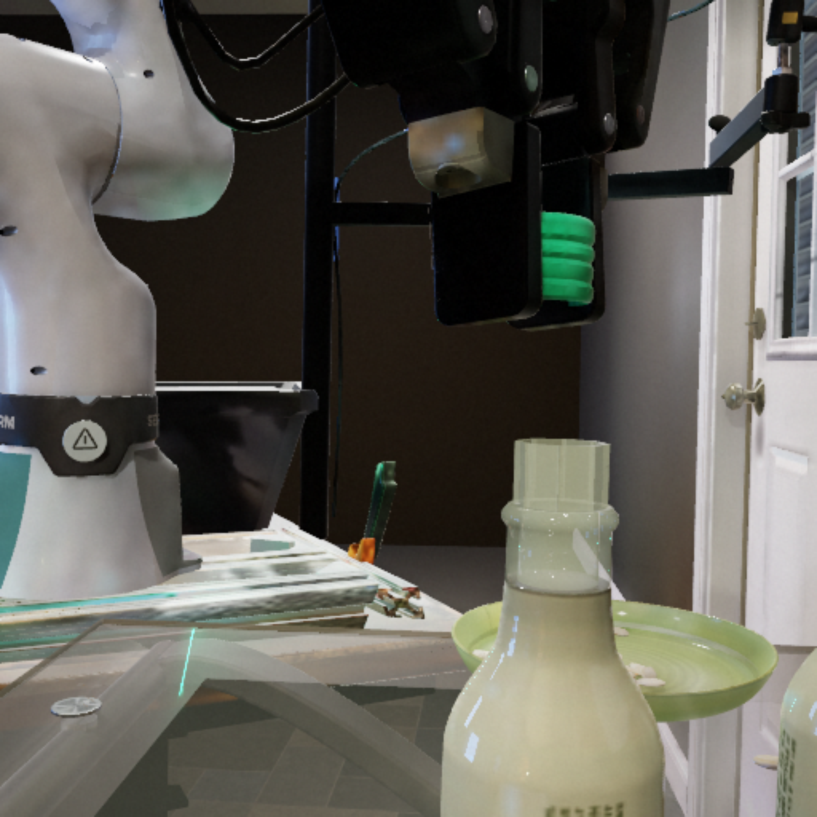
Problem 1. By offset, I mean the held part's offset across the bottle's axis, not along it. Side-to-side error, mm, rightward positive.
-7.4 mm
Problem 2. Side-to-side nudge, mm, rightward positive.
7.4 mm
